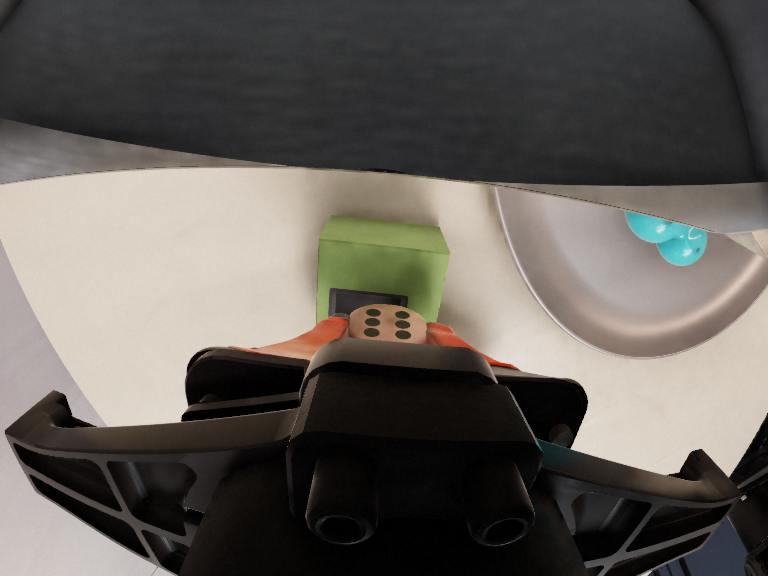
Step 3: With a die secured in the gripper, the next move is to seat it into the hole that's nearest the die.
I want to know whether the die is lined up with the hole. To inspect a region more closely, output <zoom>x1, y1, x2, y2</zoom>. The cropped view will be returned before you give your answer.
<zoom>270, 210, 470, 410</zoom>
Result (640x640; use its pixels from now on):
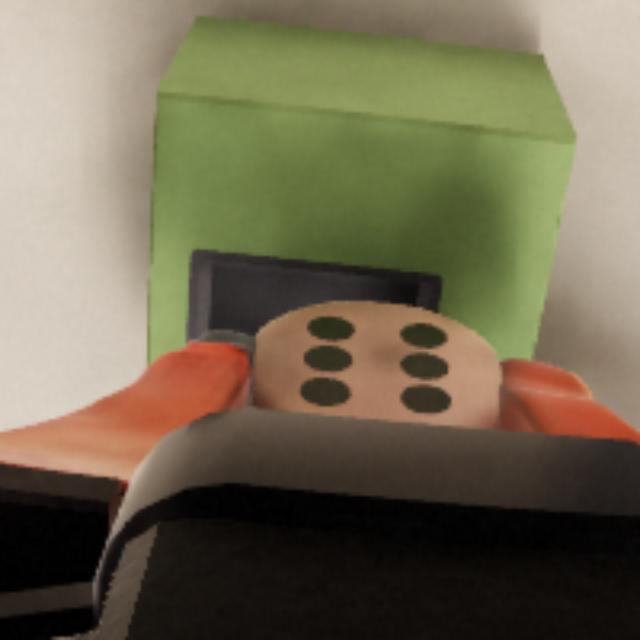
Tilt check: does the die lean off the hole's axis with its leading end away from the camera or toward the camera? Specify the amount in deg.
1 degree toward
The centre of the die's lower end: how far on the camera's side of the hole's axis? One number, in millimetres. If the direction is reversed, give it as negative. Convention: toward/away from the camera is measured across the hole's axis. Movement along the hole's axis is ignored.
3.6
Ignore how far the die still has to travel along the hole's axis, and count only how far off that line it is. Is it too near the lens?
Yes
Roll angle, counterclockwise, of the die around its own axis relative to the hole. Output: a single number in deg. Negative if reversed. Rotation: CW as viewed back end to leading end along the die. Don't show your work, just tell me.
2
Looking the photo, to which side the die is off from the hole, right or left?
Right
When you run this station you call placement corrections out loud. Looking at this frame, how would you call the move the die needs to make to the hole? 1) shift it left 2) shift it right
1
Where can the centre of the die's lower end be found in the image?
(369, 398)
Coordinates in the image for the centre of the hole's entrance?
(305, 372)
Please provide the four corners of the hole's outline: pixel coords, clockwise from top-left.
(200, 258), (432, 283), (401, 474), (190, 452)
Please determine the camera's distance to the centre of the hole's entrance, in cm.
15.9 cm
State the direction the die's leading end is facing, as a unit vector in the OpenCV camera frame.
[0.02, -0.46, 0.89]
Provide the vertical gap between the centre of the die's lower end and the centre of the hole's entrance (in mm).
10.6
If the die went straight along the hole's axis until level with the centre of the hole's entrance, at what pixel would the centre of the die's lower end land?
(369, 353)
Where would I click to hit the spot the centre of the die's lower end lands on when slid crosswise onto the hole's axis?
(301, 418)
